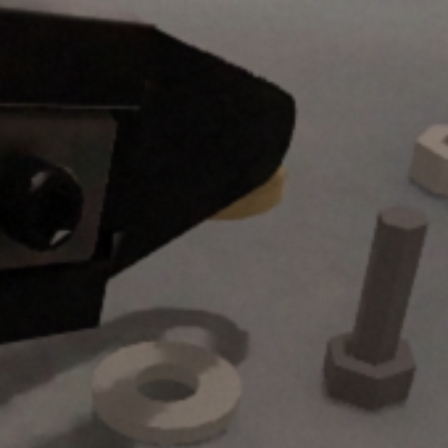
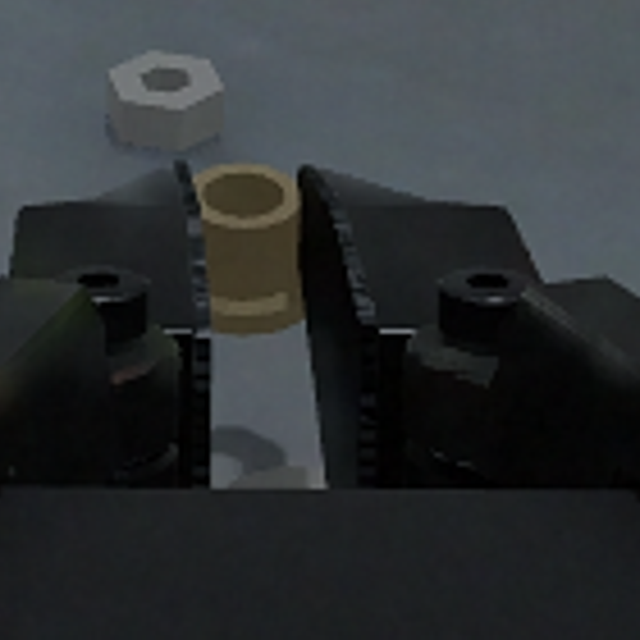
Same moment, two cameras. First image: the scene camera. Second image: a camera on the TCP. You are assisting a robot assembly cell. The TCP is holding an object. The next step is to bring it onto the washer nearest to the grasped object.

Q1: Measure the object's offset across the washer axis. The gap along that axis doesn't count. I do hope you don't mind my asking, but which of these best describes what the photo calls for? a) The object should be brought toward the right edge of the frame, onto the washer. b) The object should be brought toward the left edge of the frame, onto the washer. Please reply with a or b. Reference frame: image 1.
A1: b
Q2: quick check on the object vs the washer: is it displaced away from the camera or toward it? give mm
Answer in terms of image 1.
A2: away from the camera, 11.3 mm
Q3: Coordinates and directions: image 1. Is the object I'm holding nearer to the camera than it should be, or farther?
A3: It's farther than it should be.
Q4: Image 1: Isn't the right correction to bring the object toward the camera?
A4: Yes
